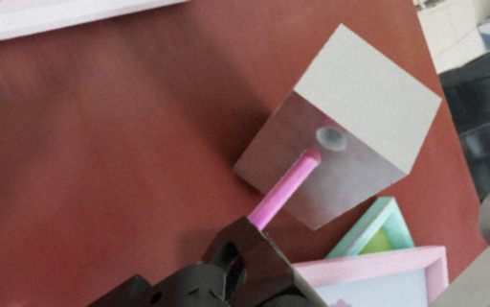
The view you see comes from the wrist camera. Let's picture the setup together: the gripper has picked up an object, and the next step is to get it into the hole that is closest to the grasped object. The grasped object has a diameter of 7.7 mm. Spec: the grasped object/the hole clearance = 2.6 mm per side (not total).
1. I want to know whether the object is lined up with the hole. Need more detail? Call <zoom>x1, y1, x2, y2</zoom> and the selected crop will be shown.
<zoom>260, 110, 370, 220</zoom>
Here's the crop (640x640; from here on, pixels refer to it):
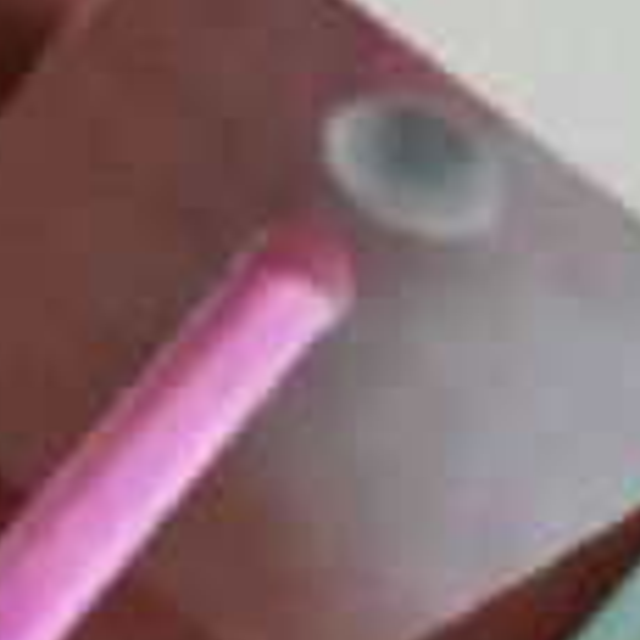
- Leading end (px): (317, 252)
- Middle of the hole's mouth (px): (410, 168)
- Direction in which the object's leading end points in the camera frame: [0.65, -0.70, 0.31]
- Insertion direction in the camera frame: [0.50, -0.69, 0.52]
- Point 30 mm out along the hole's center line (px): (224, 479)
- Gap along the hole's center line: 8.2 mm
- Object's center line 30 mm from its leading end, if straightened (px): (121, 573)
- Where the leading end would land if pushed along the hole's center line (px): (365, 173)

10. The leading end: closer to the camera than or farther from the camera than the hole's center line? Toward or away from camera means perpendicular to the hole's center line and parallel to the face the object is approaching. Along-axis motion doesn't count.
Farther

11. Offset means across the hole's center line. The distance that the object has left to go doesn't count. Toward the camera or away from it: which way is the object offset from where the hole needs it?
Away

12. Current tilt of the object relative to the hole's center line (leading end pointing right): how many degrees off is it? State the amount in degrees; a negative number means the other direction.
8

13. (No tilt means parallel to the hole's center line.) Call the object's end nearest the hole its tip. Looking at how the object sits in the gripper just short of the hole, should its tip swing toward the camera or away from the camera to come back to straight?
Its tip should swing 12° away from the camera.
